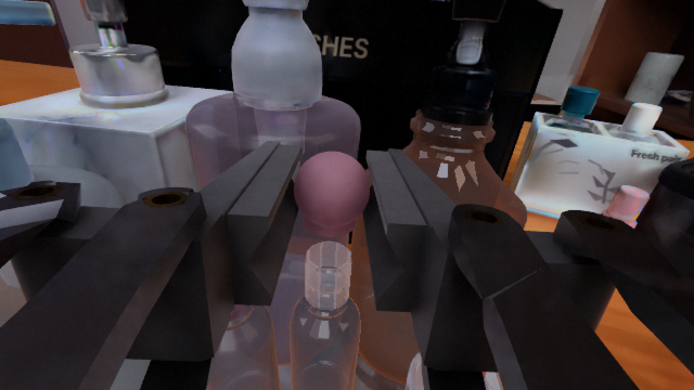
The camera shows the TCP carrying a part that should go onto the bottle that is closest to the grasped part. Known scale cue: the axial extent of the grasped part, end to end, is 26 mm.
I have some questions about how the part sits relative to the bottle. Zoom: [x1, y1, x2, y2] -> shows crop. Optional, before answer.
[200, 100, 420, 320]
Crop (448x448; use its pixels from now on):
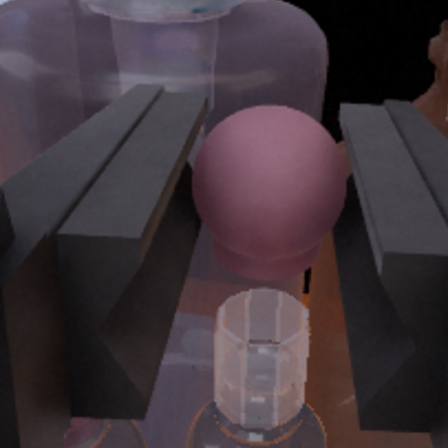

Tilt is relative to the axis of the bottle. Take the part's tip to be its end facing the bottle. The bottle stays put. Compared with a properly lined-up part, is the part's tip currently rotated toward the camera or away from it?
The tip is rotated 4° away from the camera.

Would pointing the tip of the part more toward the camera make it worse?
No

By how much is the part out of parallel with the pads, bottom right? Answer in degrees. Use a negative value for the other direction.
0

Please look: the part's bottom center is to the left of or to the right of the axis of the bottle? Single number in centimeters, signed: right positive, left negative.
0.0

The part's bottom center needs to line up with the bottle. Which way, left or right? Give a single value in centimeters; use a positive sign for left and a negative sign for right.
0.0

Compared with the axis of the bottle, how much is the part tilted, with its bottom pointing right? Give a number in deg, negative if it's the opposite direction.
-1

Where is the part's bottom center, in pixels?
(266, 244)

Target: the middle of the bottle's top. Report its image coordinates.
(263, 316)

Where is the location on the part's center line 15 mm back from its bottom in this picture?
(270, 172)

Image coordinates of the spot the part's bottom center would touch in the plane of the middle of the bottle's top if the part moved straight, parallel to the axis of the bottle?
(262, 316)
